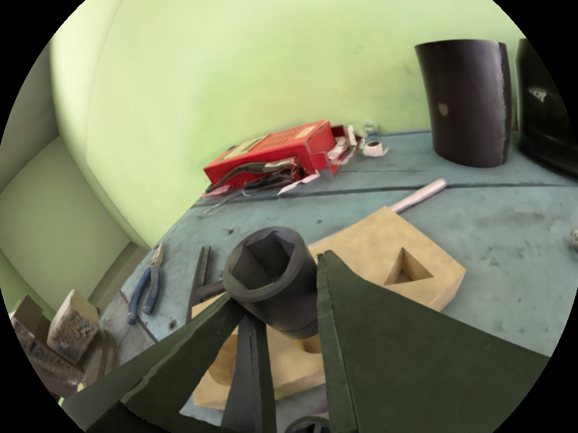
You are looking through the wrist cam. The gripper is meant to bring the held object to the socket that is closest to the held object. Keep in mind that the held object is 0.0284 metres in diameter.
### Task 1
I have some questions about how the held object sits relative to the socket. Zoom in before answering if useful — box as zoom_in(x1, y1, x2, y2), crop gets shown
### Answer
zoom_in(230, 220, 410, 400)
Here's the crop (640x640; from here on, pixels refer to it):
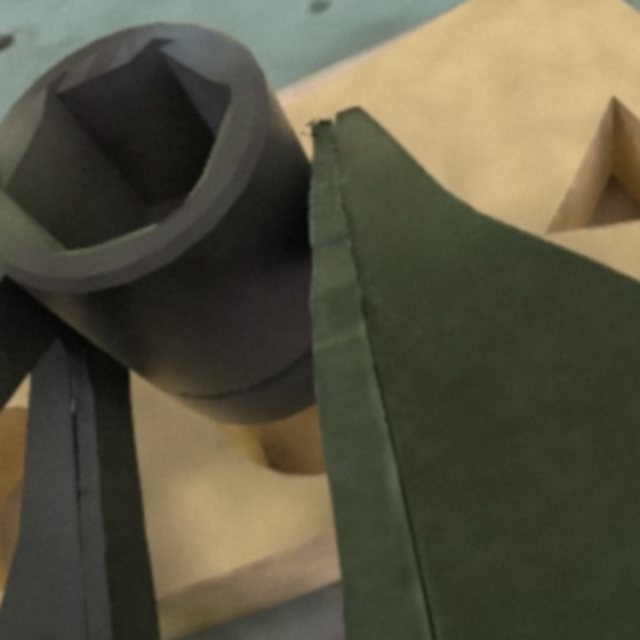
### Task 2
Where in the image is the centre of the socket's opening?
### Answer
[315, 367]
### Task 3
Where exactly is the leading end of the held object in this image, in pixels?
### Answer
[259, 317]
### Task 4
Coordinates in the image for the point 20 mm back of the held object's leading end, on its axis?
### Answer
[192, 241]
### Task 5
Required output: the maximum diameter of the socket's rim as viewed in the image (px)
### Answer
231
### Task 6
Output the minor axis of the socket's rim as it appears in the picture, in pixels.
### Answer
197
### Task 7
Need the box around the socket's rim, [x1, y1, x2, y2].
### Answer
[208, 269, 430, 476]
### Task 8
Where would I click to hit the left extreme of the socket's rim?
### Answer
[208, 386]
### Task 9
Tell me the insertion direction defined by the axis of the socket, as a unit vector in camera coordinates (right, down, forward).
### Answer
[0.38, 0.75, 0.54]
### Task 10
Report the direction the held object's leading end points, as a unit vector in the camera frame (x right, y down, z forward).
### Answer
[0.39, 0.72, 0.58]
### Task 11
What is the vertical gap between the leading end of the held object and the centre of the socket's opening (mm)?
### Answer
22.2
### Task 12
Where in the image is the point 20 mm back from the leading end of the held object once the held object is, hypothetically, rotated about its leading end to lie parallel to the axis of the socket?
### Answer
[193, 234]
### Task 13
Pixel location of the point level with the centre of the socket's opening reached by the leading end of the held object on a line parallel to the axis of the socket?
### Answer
[310, 379]
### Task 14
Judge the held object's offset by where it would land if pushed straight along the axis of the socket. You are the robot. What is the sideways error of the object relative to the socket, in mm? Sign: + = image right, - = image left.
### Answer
-0.9 mm
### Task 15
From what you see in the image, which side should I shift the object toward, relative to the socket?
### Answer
The right
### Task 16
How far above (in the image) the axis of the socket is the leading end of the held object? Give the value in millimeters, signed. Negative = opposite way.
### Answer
-1.8
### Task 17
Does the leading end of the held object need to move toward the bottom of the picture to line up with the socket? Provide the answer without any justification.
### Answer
no
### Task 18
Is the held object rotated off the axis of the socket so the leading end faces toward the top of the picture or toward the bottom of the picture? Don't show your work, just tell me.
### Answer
up
